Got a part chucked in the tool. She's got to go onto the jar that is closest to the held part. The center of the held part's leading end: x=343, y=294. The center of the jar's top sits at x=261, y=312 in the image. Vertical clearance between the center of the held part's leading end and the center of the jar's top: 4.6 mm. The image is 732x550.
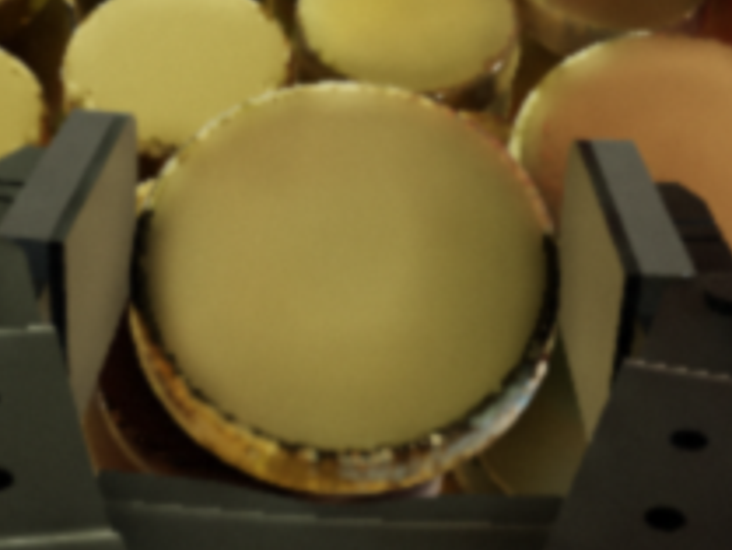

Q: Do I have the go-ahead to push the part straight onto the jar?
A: Not yet. Tilt the part's top 7 deg away from the camera, pivoting on its lower end. Move the part 1.00 cm left. Then slide it straight on.
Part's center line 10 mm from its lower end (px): x=345, y=259
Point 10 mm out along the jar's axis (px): x=258, y=269
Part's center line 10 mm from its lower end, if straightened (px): x=345, y=249
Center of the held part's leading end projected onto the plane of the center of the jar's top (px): x=343, y=314
